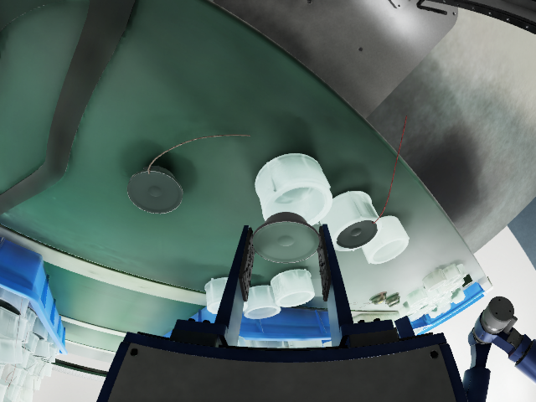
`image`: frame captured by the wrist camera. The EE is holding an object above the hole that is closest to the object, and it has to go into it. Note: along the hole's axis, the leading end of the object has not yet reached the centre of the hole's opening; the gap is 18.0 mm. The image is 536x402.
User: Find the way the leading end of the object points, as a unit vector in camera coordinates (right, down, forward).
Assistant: [0.05, -0.68, 0.74]

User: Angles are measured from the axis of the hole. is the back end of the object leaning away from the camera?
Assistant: no

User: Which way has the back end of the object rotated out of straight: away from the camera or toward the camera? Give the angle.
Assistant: Toward the camera, 5.7°

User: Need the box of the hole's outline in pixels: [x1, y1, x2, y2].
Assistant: [270, 187, 325, 227]

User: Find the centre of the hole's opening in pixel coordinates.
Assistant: (298, 209)

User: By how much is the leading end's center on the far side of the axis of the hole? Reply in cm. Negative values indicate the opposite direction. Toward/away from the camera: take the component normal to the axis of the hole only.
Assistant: -0.7

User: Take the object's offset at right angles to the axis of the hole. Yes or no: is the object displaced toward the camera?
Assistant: Yes

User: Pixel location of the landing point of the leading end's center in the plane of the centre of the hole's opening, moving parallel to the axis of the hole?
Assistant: (281, 208)

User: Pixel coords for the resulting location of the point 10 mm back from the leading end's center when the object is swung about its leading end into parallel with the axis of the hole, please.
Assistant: (288, 234)

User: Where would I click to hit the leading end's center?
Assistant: (285, 225)

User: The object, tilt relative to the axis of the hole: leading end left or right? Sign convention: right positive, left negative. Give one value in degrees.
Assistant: 10.8

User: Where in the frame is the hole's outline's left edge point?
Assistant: (271, 217)
